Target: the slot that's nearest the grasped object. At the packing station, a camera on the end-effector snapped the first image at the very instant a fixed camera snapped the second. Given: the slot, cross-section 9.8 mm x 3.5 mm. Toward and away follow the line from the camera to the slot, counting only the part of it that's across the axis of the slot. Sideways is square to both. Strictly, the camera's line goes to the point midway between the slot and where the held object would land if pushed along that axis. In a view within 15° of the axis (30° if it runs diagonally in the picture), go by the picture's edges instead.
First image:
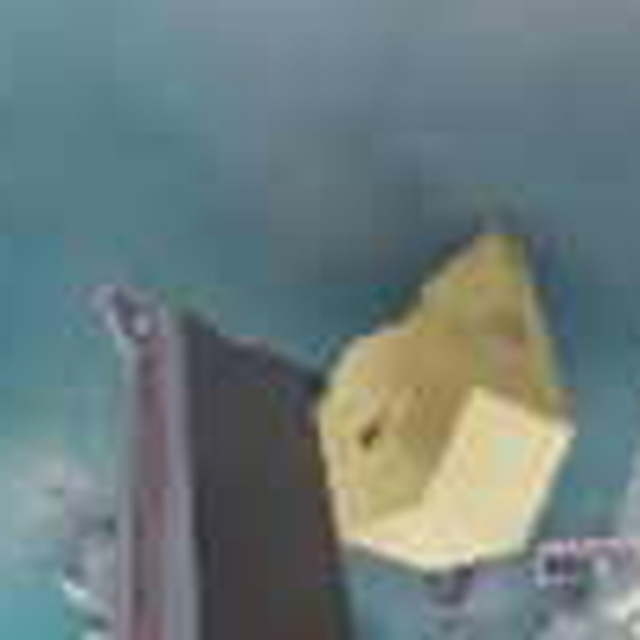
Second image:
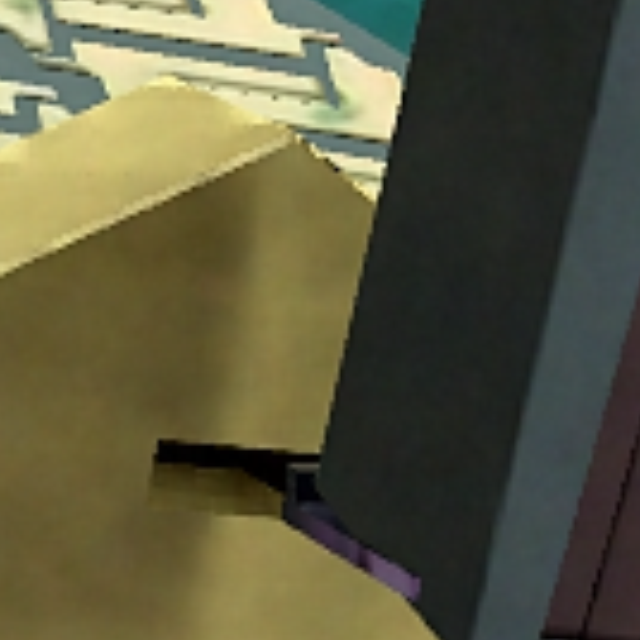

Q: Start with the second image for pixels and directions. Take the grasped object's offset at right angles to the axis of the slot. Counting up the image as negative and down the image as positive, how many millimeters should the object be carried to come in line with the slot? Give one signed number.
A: +2.7 mm
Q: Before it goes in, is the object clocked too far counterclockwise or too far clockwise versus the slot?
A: counterclockwise
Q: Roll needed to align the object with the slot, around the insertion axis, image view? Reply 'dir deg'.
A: cw 4
